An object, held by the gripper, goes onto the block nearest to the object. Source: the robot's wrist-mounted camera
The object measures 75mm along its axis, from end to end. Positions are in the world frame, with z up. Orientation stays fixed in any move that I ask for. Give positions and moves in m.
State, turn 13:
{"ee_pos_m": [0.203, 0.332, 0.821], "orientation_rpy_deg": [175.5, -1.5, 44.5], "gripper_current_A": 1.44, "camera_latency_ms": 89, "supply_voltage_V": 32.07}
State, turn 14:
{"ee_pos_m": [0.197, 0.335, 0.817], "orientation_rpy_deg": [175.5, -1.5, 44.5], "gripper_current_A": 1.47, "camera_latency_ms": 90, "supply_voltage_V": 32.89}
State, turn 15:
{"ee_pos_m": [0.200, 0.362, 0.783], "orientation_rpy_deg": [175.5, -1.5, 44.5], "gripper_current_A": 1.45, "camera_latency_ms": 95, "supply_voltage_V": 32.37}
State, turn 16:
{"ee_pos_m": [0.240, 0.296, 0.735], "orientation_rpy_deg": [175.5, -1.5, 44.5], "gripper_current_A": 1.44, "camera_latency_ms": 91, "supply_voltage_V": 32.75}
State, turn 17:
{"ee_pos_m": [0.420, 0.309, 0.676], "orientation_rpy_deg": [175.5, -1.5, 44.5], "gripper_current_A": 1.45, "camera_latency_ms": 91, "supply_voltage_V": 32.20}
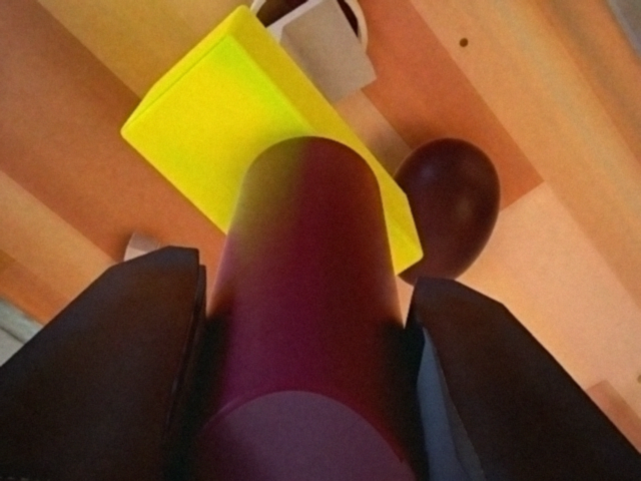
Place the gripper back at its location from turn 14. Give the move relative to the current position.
[-0.223, 0.026, 0.141]
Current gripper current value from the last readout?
1.45 A
